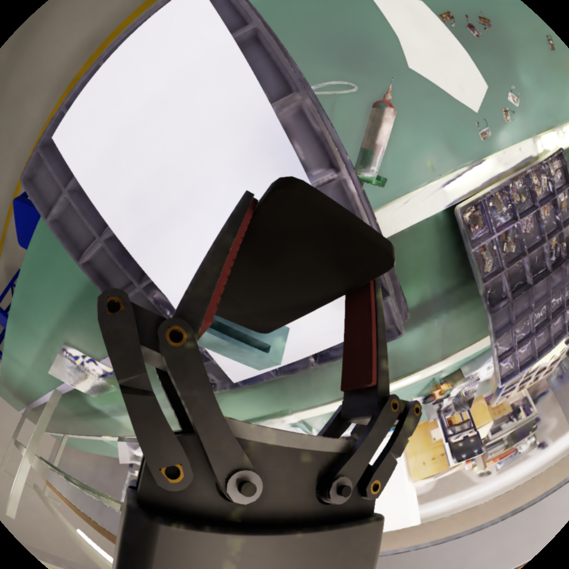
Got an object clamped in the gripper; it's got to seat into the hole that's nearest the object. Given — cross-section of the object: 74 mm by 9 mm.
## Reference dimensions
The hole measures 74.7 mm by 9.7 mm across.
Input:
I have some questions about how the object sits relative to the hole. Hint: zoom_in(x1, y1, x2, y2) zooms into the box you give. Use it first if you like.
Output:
zoom_in(80, 110, 390, 420)
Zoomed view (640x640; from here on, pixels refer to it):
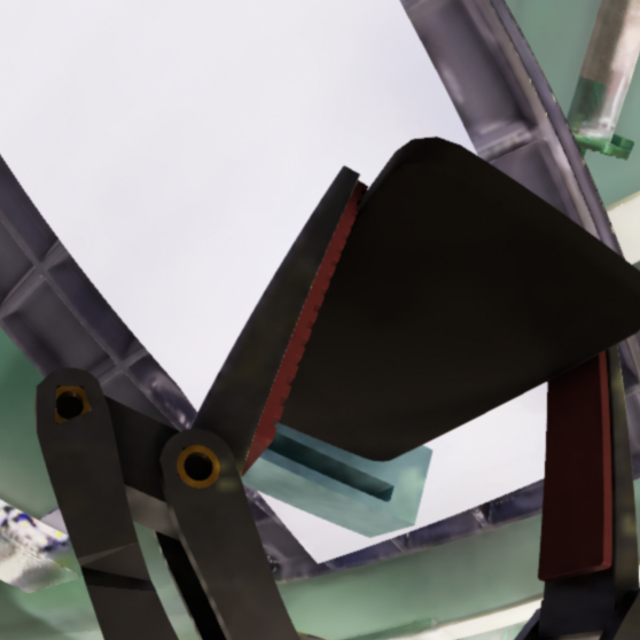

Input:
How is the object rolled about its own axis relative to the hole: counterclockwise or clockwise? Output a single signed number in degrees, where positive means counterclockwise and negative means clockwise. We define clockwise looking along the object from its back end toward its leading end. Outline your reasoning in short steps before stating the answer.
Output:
Across its leading end, its midline runs from [245, 399] to [374, 454]
Matched to the hole, that would run from [247, 396] to [374, 457]
So it's rolled about 3° counterclockwise
Final answer: 3

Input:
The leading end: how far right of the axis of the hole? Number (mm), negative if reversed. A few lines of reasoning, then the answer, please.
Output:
Leading end at [311, 428], hole at [325, 465]
Gap along the axis ≈ 18.2 mm
Pushed straight in, it lands at [299, 439]
Its miss has a component of 27.8 px left
Scale that way ≈ 2.0 px/mm
Offset = 27.8 / 2.0 = 13.9 mm
Final answer: -13.9

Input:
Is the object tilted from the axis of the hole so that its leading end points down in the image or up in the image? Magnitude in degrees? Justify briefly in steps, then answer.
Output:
Leading end at [311, 428]
50 mm back along its center line: [356, 391]
If it were straight, that would be at [357, 387]
The difference has a component of 3.3 px down in the image
At about 2.5 px/mm, that's 3.3 / 2.5 = 1.3 mm
Its back end leans asin(1.3 / 50) = 1° that way, so its leading end points up in the image
Final answer: up, 1 degree

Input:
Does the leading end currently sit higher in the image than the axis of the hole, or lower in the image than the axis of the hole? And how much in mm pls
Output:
higher, 10.3 mm

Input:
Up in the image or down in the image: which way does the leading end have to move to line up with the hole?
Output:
down

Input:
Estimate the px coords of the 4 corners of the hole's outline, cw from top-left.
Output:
[258, 422], [394, 485], [389, 503], [250, 440]

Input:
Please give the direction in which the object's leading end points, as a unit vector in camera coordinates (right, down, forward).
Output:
[-0.50, 0.38, 0.78]
